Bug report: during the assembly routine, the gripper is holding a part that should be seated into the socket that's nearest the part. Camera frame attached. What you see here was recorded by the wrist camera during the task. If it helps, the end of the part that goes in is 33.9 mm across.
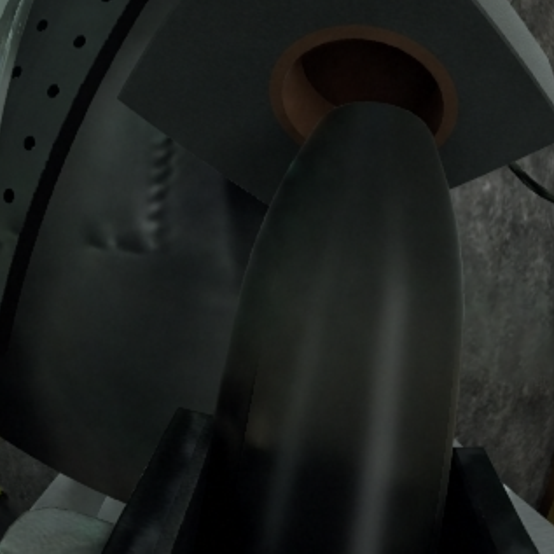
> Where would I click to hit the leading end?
(374, 134)
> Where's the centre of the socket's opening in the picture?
(361, 108)
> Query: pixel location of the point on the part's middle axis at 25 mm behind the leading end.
(359, 244)
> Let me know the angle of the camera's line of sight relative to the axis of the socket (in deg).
42.8
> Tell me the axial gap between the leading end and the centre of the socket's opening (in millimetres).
7.6
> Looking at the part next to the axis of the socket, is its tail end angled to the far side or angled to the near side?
Far side
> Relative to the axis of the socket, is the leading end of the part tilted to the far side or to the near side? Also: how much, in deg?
9.1 deg to the near side
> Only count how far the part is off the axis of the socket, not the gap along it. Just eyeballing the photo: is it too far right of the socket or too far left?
It's too far right.
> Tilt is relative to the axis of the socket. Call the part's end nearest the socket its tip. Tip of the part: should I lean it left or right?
Right.
